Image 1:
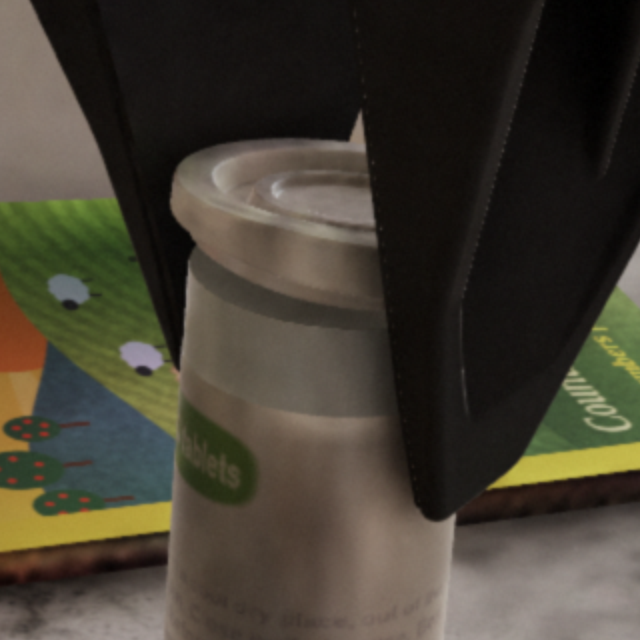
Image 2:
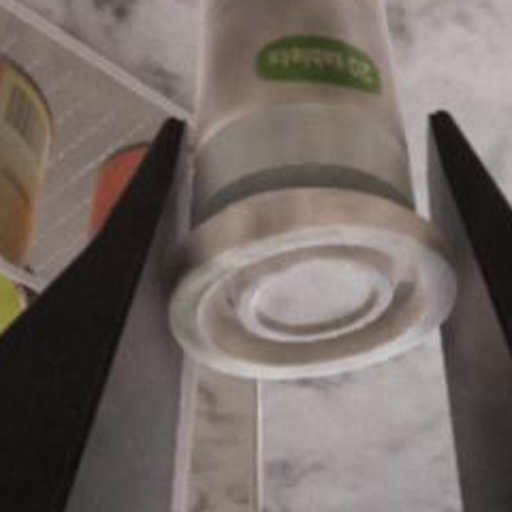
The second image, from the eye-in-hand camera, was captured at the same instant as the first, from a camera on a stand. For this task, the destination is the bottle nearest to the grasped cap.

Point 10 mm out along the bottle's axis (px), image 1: [341, 172]
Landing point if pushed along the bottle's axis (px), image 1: [345, 262]
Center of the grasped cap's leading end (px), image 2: [310, 258]
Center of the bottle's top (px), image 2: [304, 240]
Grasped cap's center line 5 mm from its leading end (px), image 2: [311, 296]
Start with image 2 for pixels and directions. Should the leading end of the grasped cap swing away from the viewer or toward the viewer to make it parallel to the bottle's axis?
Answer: Away
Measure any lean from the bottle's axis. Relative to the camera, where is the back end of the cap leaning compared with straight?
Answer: Away from the camera
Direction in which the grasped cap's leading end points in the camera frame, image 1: [-0.14, 0.93, 0.33]
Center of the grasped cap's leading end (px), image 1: [346, 252]
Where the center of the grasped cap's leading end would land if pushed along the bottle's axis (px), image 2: [309, 250]
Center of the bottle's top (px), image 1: [333, 268]
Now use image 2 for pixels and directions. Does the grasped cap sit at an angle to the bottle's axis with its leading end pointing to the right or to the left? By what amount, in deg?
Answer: Right, 2°
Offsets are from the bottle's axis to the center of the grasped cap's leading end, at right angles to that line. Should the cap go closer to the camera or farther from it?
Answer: Closer
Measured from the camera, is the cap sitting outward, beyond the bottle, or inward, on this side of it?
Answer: Outward
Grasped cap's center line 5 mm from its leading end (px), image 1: [352, 204]
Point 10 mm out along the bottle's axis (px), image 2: [308, 316]
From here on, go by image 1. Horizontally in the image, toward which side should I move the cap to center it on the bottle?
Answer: The left.
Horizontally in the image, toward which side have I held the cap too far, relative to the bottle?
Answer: The right.
